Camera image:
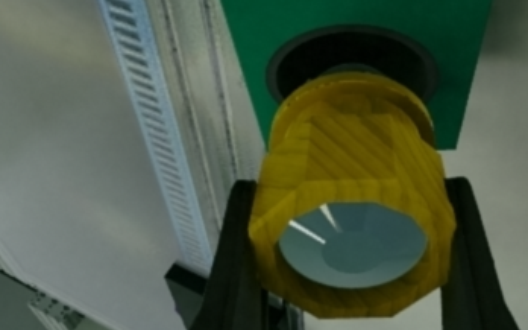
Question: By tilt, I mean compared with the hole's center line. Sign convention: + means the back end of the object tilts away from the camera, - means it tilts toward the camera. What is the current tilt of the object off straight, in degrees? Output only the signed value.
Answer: -21

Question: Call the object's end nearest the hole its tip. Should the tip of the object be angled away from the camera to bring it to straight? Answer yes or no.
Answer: no
